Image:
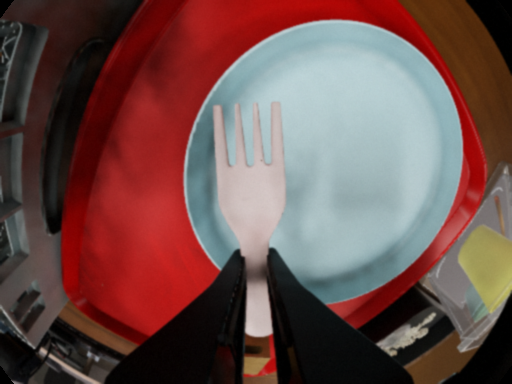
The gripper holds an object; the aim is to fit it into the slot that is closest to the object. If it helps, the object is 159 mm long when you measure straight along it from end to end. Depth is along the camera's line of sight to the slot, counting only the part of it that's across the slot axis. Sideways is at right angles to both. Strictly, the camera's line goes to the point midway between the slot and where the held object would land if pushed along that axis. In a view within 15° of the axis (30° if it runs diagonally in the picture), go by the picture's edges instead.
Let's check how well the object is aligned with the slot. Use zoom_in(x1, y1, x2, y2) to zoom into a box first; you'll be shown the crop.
zoom_in(230, 250, 340, 360)
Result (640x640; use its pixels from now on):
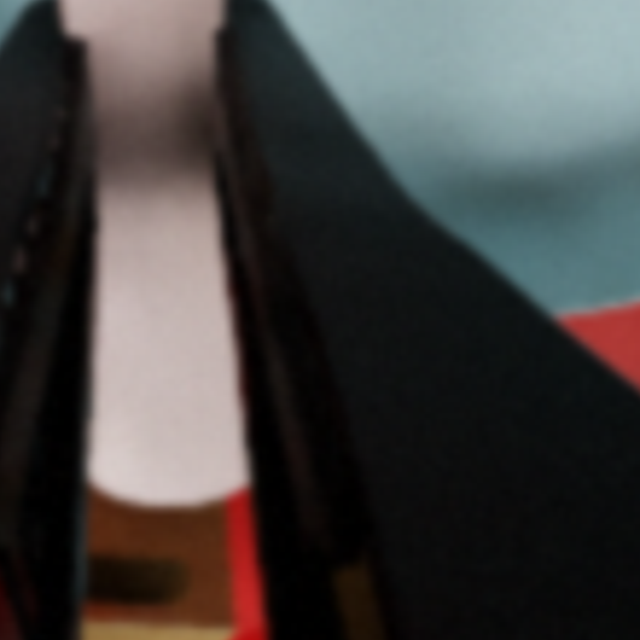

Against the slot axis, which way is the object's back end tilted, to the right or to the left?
Left

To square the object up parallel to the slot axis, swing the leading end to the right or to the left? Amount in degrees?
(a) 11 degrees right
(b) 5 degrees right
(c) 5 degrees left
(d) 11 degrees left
d

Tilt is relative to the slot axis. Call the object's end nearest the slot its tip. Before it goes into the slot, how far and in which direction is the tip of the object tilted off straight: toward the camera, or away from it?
11° away from the camera

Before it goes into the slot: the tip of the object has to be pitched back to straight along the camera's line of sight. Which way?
Toward the lens

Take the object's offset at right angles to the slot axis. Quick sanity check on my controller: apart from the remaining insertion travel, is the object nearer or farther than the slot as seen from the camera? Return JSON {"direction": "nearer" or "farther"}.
{"direction": "farther"}

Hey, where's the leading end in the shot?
[175, 496]

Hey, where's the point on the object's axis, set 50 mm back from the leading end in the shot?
[164, 318]

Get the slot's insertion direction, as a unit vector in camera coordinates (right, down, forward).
[-0.21, 0.89, 0.40]

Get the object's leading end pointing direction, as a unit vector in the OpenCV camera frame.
[0.04, 0.87, 0.49]

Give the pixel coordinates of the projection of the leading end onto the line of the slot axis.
[137, 515]

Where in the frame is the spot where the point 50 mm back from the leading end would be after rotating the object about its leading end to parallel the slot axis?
[282, 287]

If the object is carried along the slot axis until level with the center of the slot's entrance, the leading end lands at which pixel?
[139, 561]

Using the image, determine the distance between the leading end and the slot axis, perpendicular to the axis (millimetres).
6.2 mm
